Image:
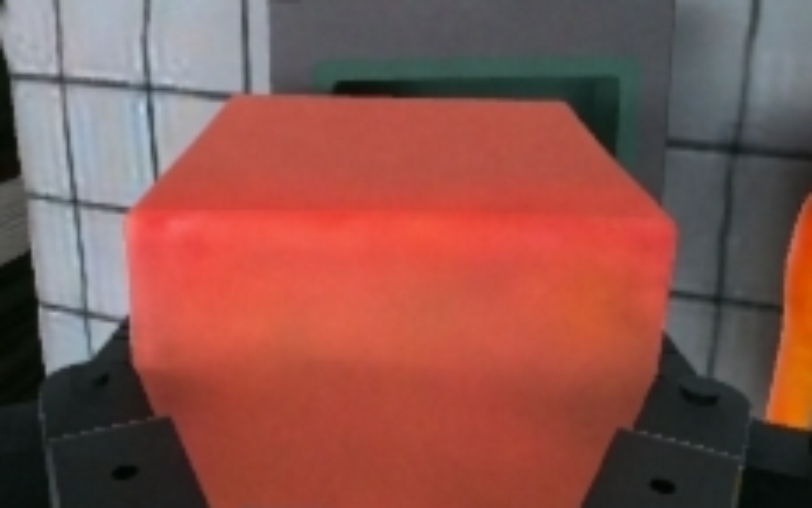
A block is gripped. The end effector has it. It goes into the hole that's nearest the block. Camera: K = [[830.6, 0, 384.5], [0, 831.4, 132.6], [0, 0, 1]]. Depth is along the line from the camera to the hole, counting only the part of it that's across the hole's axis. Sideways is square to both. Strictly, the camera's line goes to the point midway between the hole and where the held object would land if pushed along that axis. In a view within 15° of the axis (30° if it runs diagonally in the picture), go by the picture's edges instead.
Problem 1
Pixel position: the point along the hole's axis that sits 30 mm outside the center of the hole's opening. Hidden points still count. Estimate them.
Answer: (509, 261)

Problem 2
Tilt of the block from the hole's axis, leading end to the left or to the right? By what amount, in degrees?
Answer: Right, 9°

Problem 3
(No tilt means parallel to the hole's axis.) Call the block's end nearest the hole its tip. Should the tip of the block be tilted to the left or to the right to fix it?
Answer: The tip should be tilted to the left.

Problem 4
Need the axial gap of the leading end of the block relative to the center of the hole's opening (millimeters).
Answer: 23 mm

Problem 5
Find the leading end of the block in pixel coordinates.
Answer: (394, 252)

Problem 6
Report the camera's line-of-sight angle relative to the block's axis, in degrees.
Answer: 24°

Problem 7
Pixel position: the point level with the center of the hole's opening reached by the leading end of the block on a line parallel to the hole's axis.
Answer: (381, 221)

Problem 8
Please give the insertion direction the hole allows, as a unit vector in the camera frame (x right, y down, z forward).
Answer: [-0.12, -0.19, 0.97]

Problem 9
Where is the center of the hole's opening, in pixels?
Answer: (476, 219)

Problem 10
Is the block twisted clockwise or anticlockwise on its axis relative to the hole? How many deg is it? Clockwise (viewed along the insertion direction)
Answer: Clockwise, 1°

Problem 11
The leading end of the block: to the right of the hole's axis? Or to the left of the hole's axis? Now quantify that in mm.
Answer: Left, 20 mm

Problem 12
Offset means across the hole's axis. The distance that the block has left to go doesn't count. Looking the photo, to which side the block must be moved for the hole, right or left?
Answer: Right

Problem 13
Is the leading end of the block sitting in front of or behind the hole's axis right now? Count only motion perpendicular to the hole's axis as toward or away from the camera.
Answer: In front

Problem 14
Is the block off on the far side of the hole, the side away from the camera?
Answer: No

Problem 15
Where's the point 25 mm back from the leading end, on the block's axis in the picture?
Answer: (393, 307)

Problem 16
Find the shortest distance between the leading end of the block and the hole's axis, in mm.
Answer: 24 mm
